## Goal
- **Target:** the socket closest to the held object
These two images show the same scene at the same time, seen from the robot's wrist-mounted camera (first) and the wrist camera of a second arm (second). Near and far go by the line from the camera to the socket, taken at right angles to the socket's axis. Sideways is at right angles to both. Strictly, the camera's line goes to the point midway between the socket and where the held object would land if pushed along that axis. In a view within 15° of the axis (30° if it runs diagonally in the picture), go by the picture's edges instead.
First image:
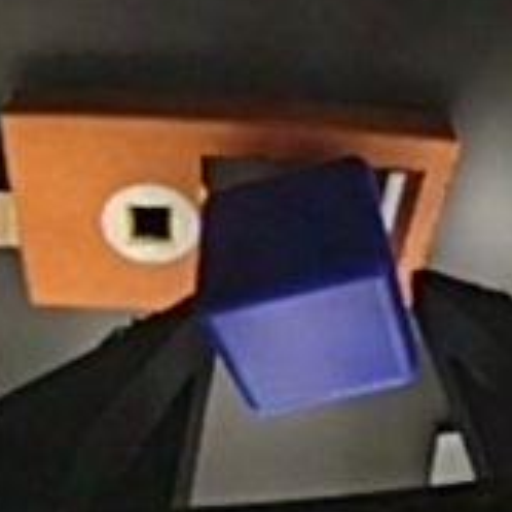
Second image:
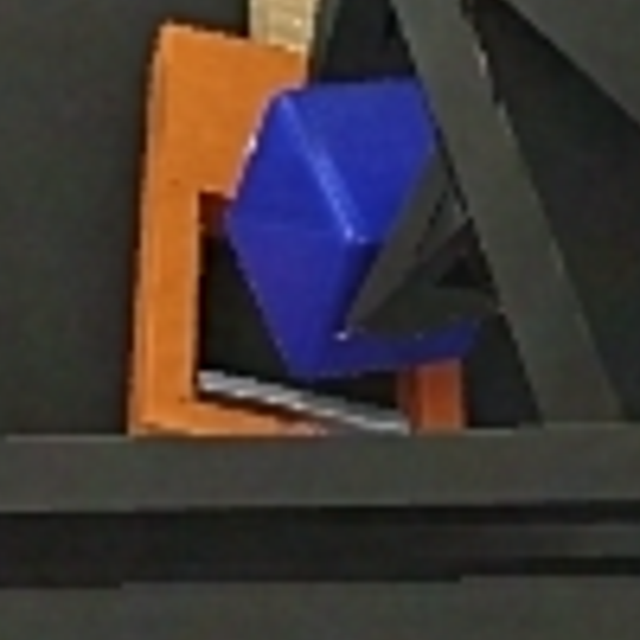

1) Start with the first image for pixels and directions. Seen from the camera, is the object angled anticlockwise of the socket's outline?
Yes
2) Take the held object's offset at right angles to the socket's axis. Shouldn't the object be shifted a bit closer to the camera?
No
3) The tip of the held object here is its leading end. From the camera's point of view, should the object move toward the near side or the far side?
Toward the far side.
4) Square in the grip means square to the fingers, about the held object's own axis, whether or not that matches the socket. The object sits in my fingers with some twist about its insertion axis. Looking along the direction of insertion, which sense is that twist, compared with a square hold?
Counterclockwise
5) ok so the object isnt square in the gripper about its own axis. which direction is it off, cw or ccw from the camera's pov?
ccw
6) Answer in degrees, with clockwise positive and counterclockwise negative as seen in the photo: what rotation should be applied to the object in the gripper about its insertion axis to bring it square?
+11°
